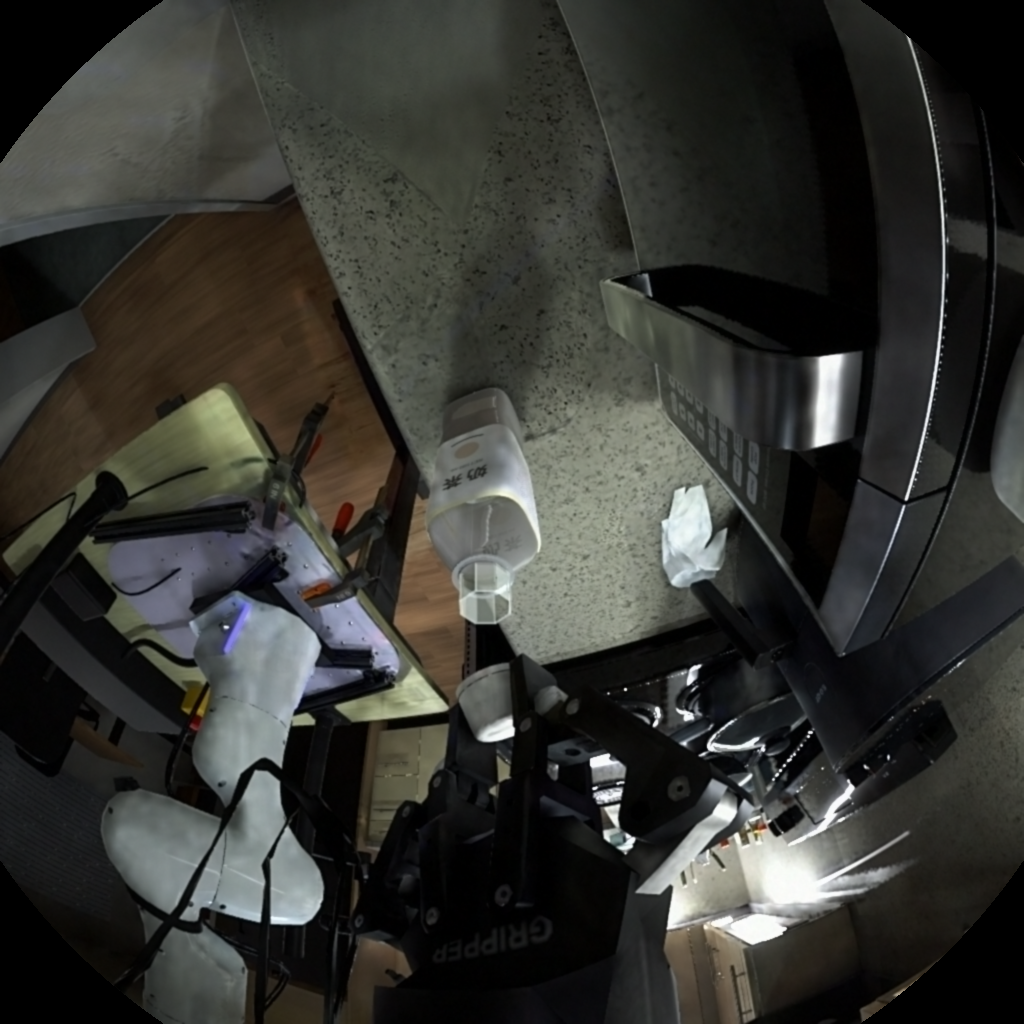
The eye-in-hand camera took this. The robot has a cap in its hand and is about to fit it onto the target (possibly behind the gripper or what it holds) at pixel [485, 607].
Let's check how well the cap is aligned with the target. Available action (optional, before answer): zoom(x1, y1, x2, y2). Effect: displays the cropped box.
zoom(370, 570, 610, 810)
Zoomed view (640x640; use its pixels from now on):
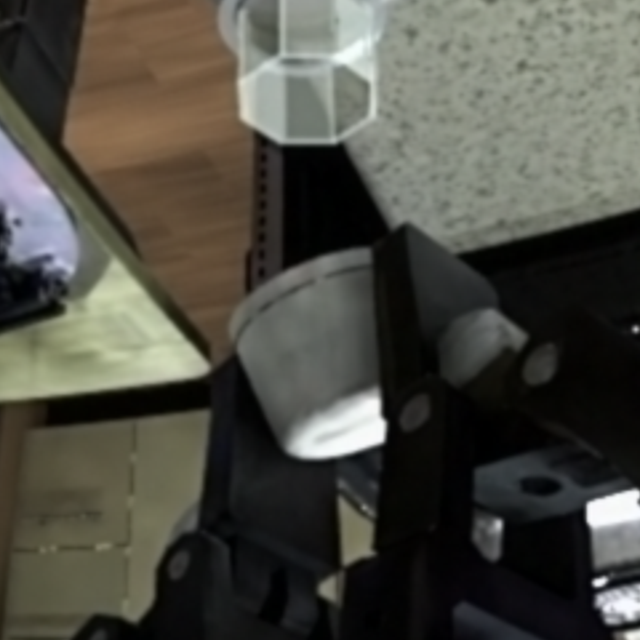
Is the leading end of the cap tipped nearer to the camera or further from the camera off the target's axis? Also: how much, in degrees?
4 deg nearer
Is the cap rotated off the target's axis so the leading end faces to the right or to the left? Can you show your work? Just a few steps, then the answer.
Leading end at [319, 298]
20 mm back along its center line: [368, 403]
If it were straight, that would be at [323, 408]
The difference has a component of 45.7 px to the right
At about 6.65 px/mm, that's 45.7 / 6.65 = 6.9 mm
Its tail end leans asin(6.9 / 20) = 20° that way, so its leading end points to the left
Answer: Left
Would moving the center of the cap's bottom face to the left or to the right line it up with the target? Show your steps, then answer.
Leading end at [319, 298], target at [307, 101]
Gap along the axis ≈ 37.1 mm
Pushed straight on, it lands at [314, 123]
Its miss has a component of 5.9 px to the right
Scale that way ≈ 5.58 px/mm
Offset = 5.9 / 5.58 = 1.1 mm
Answer: Left
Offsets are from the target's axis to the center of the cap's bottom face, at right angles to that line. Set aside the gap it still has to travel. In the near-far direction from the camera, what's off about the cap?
It's too far from the camera.
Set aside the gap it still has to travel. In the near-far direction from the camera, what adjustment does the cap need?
Move it nearer the camera.
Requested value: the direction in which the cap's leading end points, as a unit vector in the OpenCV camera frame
[-0.40, -0.60, 0.69]
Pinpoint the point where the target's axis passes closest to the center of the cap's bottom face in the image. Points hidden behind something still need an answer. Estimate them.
[312, 277]
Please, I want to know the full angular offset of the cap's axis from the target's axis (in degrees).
21
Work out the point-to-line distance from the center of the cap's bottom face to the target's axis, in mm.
6.4
